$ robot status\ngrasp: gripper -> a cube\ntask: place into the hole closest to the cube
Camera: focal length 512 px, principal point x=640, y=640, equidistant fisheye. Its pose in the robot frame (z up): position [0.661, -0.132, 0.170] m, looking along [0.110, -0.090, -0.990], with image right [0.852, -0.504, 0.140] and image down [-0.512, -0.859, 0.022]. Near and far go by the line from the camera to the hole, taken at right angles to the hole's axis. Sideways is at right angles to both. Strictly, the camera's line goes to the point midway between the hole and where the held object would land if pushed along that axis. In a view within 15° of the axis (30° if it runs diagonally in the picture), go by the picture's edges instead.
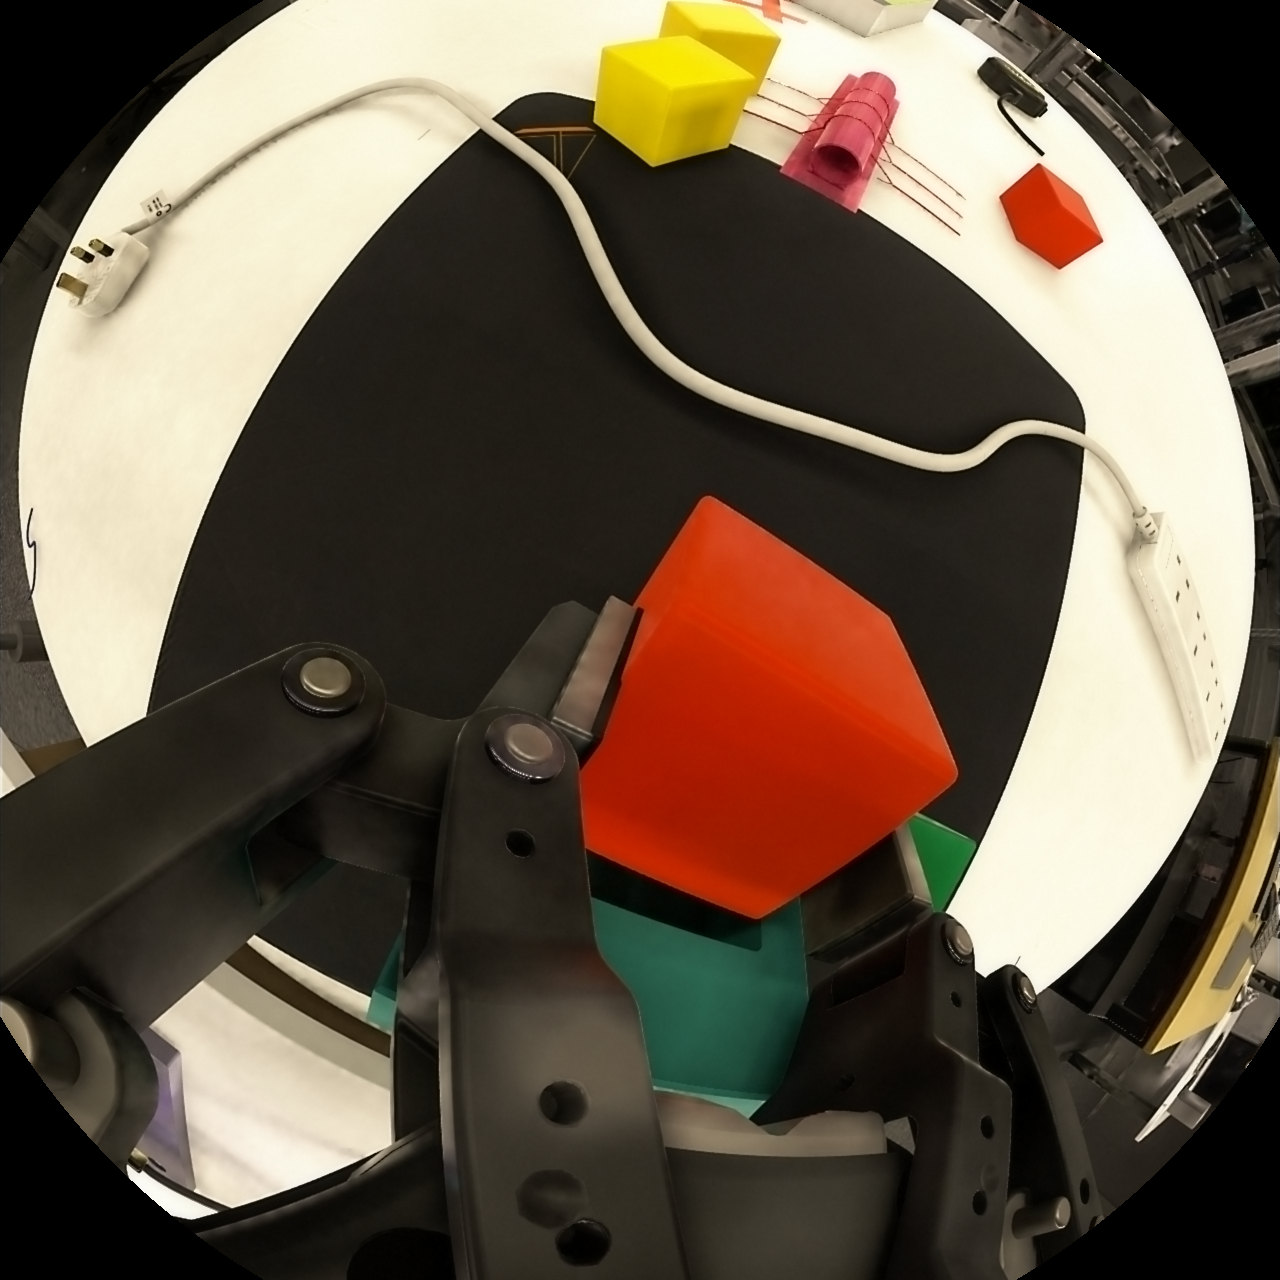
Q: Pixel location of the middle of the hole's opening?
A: x=658, y=812

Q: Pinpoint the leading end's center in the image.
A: x=668, y=784

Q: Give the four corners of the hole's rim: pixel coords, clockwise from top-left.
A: x=575, y=688, x=752, y=776, x=762, y=954, x=507, y=860

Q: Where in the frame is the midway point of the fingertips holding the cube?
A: x=729, y=709

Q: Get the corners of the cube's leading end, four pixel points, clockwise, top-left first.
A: x=595, y=663, x=761, y=755, x=757, y=924, x=524, y=822

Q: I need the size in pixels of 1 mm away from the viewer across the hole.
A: 3.3

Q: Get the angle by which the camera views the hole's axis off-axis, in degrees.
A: 48

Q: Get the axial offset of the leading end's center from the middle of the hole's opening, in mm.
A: 2

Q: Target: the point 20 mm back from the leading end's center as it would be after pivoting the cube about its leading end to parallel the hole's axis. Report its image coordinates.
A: x=721, y=721

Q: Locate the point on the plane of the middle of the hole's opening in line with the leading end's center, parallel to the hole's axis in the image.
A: x=663, y=790

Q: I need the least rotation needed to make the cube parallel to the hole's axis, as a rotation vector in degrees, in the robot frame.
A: [-3, 3, 1]

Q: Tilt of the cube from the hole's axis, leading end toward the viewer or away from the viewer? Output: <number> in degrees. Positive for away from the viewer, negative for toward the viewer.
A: 3

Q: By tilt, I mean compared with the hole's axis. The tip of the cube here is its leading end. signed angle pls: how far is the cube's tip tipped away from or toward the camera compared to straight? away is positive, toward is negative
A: +3°

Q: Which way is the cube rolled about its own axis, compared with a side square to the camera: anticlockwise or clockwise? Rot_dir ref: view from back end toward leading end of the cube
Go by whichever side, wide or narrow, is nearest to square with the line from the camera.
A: anticlockwise

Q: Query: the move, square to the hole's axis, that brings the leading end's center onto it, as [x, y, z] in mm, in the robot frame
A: [-3.2, -1.4, 5.8]

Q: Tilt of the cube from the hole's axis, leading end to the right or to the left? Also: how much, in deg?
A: 3° left

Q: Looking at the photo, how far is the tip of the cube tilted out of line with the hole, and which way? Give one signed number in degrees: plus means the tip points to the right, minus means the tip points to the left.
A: -3°

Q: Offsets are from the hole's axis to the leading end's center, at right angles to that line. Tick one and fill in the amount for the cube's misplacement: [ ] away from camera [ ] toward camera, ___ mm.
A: Away from camera, 6 mm

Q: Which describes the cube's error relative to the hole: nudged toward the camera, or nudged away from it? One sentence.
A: It's nudged away from the camera.

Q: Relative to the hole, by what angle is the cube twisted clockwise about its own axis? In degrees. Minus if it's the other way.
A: 2
